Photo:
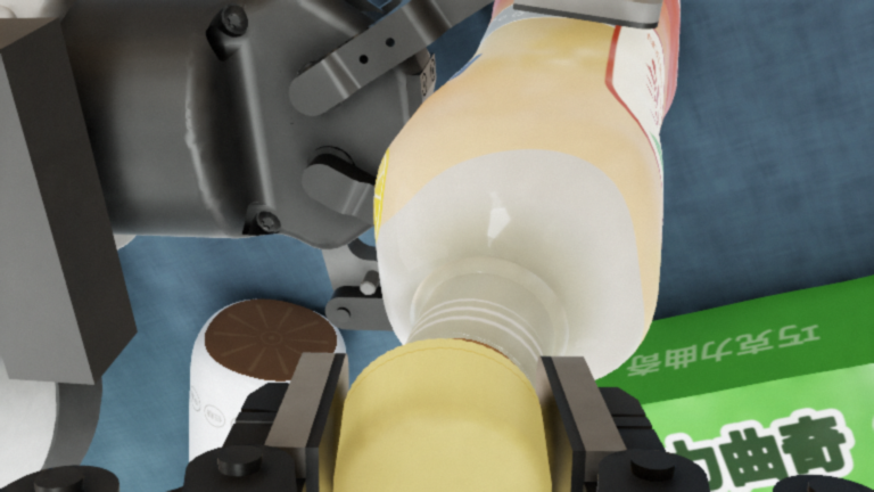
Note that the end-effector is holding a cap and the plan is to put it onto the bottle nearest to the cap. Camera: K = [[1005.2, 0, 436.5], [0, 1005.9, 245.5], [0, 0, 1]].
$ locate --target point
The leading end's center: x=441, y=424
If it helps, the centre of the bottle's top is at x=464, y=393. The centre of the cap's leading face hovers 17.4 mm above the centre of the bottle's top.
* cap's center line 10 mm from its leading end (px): x=442, y=464
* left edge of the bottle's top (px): x=393, y=368
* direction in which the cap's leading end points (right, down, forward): [0.00, -0.42, 0.91]
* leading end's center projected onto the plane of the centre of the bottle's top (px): x=465, y=358
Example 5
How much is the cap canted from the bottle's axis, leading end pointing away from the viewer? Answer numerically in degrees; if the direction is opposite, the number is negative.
8
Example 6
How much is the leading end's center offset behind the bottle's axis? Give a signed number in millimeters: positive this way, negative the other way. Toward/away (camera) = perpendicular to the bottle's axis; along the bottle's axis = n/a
-7.2
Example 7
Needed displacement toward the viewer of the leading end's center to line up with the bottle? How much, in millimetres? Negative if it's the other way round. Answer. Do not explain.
-7.2
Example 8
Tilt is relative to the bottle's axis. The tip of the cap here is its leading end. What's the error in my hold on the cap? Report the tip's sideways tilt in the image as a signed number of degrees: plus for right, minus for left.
-11°
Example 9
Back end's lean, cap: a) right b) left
a
